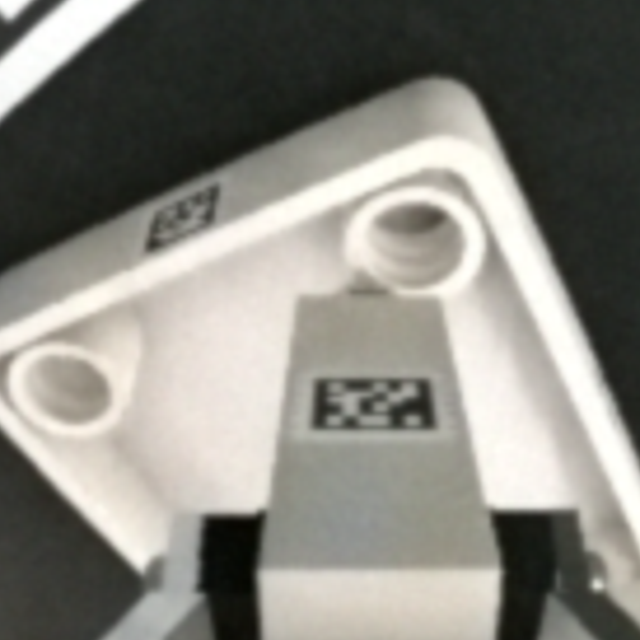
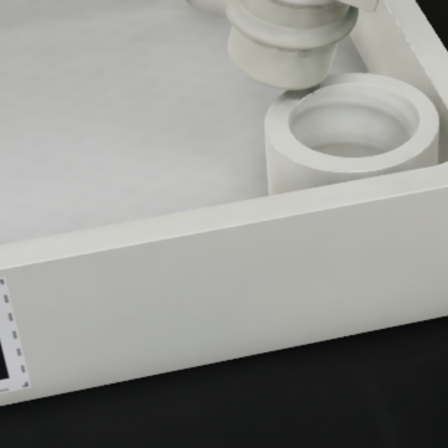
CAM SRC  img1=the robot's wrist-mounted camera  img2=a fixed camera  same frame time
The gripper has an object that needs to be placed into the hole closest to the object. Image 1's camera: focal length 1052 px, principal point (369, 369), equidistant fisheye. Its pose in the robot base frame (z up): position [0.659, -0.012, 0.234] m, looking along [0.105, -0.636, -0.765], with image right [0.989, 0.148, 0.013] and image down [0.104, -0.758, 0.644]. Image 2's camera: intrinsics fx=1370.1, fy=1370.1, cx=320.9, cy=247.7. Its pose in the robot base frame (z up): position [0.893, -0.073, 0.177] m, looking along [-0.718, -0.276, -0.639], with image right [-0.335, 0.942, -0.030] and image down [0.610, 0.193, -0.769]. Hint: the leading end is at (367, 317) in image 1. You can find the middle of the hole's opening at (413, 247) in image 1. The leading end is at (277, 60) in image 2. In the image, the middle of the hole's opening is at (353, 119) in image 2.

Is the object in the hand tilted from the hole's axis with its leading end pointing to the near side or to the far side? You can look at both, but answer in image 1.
far side
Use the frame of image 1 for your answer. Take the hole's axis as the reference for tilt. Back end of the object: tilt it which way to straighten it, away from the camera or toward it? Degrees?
Away from the camera, 16°
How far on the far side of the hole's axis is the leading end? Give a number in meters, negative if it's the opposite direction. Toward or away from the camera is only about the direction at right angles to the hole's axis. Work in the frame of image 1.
0.0162
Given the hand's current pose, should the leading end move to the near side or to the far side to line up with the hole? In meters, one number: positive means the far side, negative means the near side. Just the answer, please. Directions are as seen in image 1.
-0.0162
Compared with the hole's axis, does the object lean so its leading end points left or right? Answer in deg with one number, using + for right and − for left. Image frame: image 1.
-1
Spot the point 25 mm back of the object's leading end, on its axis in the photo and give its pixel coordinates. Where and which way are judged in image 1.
(368, 359)
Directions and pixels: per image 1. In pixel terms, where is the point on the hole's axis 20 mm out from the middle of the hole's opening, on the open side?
(418, 298)
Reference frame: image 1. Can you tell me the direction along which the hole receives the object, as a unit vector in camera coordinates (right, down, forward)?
[-0.01, -0.64, 0.76]
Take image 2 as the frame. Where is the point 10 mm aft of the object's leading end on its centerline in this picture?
(289, 17)
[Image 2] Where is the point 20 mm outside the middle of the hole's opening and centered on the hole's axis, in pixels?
(352, 26)
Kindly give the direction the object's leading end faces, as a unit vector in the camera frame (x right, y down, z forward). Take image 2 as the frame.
[-0.25, 0.71, 0.66]
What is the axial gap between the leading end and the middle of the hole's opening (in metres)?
0.0048 m
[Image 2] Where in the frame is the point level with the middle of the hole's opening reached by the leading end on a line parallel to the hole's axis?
(278, 81)
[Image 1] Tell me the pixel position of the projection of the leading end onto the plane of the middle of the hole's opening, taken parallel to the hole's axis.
(367, 305)
